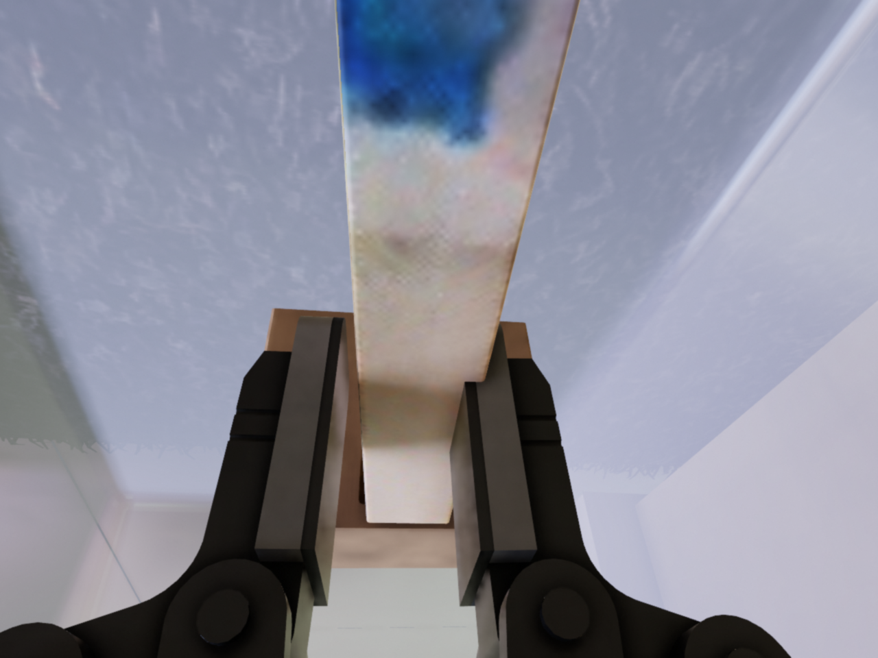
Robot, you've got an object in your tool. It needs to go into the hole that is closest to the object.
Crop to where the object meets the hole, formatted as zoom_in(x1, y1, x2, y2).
zoom_in(200, 300, 520, 620)
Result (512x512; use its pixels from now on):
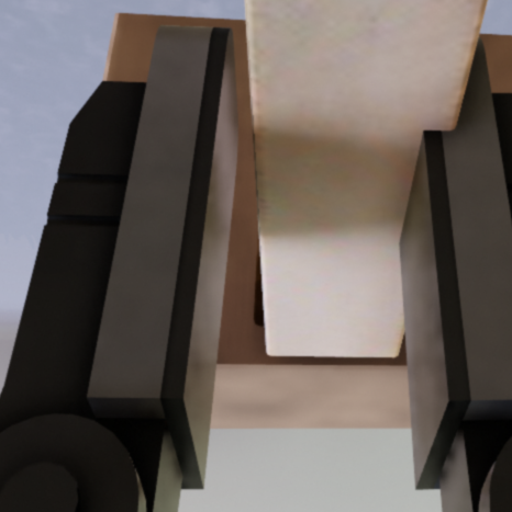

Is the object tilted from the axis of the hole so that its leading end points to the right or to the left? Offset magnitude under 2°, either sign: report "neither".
right

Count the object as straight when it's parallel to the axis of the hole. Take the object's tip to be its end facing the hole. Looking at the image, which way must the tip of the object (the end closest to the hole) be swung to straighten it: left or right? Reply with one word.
left

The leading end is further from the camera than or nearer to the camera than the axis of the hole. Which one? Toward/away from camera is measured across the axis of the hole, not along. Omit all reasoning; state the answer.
nearer

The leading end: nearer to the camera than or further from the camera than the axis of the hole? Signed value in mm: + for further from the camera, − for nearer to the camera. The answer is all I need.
-8.0

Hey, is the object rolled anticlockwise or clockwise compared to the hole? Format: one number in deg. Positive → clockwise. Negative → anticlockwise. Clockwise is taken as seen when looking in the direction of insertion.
2

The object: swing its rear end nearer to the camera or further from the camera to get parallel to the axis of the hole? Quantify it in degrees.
further, 2°

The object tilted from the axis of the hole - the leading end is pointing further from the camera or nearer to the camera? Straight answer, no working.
further

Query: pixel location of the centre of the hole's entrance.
(336,269)

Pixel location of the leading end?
(333,315)

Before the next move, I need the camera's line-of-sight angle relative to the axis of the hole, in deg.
27°

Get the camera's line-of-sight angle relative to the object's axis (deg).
22°

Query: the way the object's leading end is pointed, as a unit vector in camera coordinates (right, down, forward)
[-0.08, 0.62, 0.78]

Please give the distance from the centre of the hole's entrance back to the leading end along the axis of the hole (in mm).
2.0 mm

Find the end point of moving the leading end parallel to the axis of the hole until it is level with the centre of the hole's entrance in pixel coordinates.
(332,321)

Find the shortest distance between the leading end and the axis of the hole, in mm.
8.0 mm
